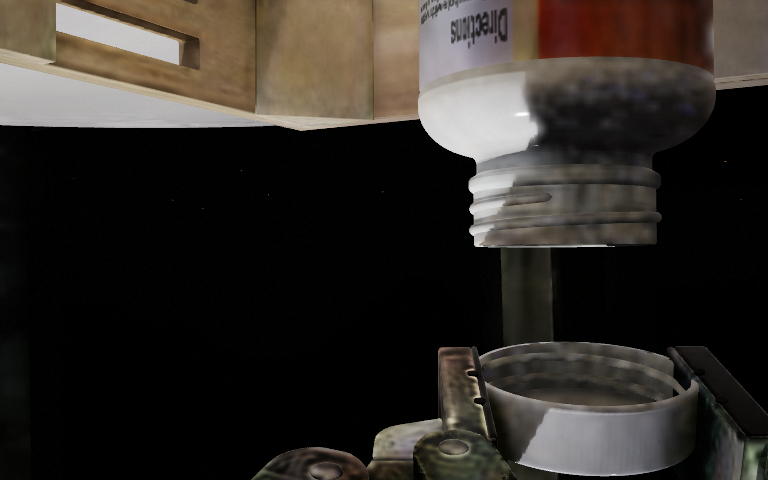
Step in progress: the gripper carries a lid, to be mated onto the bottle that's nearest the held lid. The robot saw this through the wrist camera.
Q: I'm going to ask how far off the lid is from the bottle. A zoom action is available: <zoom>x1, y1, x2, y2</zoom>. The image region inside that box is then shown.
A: <zoom>388, 100, 768, 480</zoom>
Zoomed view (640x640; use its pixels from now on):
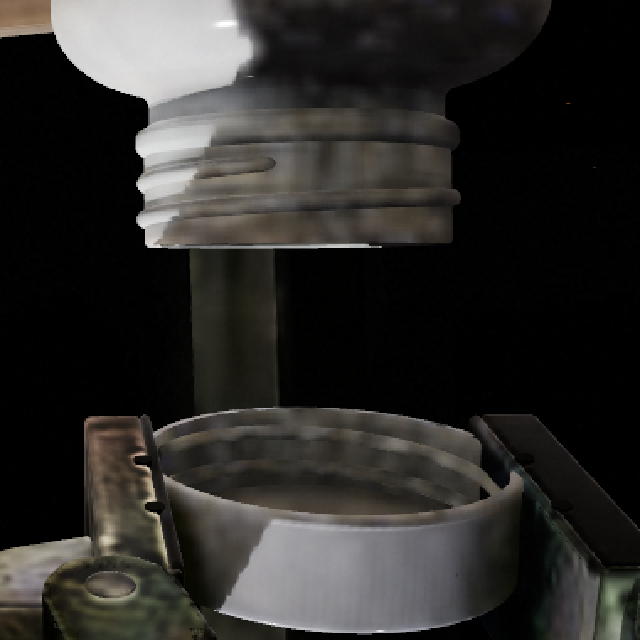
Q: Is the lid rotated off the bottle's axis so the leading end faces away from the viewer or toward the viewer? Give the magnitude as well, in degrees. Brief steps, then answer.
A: If it were straight, the lid would be seen about 97° from end-on
It's seen about 107° from end-on
Its tail end leans 107 - 97 = 10° away from the viewer, so its leading end points toward the viewer
Final answer: 10° toward
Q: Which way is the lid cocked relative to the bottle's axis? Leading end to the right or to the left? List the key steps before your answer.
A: Leading end at [325, 455]
10 mm back along its center line: [323, 545]
If it were straight, that would be at [326, 550]
The difference has a component of 3.2 px to the left
At about 9.6 px/mm, that's 3.2 / 9.6 = 0.3 mm
Its tail end leans asin(0.3 / 10) = 2° that way, so its leading end points to the right
Final answer: right
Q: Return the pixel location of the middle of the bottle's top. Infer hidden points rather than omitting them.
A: [295, 245]
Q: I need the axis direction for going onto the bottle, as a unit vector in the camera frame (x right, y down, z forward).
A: [-0.01, -1.00, 0.03]
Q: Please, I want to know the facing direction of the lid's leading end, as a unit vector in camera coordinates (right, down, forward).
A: [-0.01, -0.99, -0.15]
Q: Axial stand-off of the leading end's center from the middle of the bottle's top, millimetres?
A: 22.7 mm
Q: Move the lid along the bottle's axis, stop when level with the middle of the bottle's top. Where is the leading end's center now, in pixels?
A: [323, 242]
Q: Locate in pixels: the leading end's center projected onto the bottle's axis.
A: [298, 442]
